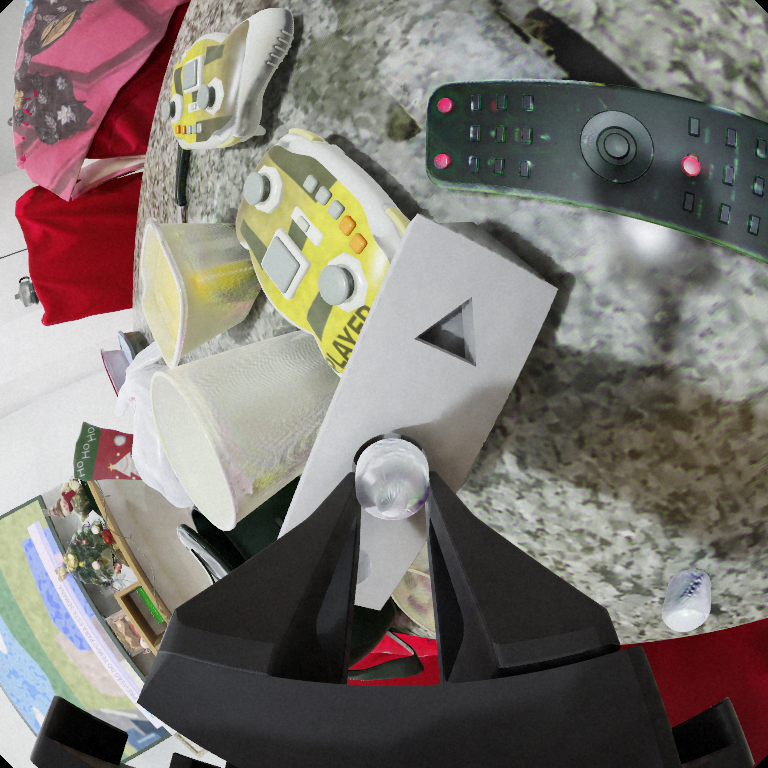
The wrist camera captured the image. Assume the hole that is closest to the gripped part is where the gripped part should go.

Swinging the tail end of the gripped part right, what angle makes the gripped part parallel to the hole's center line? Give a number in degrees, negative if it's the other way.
6
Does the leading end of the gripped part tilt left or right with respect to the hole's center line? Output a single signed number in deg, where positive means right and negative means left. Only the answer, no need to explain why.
6
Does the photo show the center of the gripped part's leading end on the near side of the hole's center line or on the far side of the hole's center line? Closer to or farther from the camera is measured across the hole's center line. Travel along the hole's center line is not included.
Near side
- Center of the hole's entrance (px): (390, 468)
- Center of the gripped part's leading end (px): (392, 469)
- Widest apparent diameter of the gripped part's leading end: 71 px
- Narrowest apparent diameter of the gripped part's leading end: 62 px
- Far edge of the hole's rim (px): (395, 499)
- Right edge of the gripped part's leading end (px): (428, 464)
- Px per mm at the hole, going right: 3.0
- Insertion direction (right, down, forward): [-0.07, -0.27, 0.96]
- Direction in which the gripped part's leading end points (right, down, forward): [0.03, -0.26, 0.96]
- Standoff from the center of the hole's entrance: 6 mm
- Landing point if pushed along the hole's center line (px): (390, 461)
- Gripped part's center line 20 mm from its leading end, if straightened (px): (399, 504)
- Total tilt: 6°
